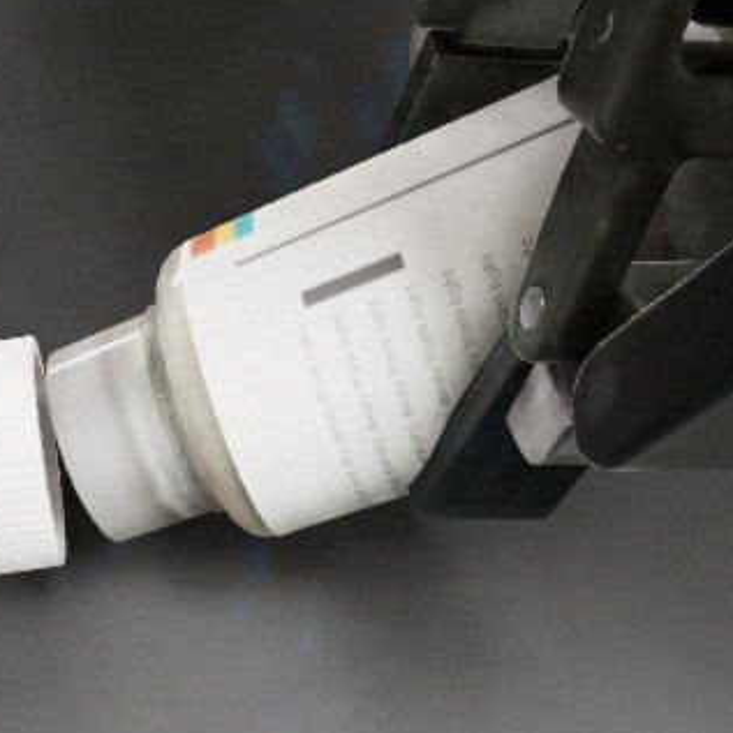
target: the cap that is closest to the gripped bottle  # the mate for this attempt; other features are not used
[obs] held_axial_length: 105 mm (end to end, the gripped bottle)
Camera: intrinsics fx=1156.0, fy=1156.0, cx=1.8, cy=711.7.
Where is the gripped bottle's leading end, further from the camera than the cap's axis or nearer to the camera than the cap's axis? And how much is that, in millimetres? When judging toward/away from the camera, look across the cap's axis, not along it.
Unclear from this view: somewhere between 17.0 mm nearer and 8.0 mm further. A closer look or another angle would help.
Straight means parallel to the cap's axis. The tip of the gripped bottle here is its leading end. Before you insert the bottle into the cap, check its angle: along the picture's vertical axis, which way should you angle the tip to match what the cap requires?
Up
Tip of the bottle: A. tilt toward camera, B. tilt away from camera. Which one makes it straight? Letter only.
A
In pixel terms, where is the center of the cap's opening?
(49, 452)
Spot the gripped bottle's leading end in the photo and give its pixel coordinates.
(90, 447)
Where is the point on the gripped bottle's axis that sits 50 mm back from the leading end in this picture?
(376, 337)
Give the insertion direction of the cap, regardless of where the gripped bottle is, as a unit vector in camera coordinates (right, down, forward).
[-0.98, 0.12, 0.14]
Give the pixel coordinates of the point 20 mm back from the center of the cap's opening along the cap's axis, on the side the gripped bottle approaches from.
(163, 435)
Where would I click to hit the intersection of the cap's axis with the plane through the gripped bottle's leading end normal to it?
(90, 446)
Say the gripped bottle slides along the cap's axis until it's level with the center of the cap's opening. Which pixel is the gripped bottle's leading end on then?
(50, 453)
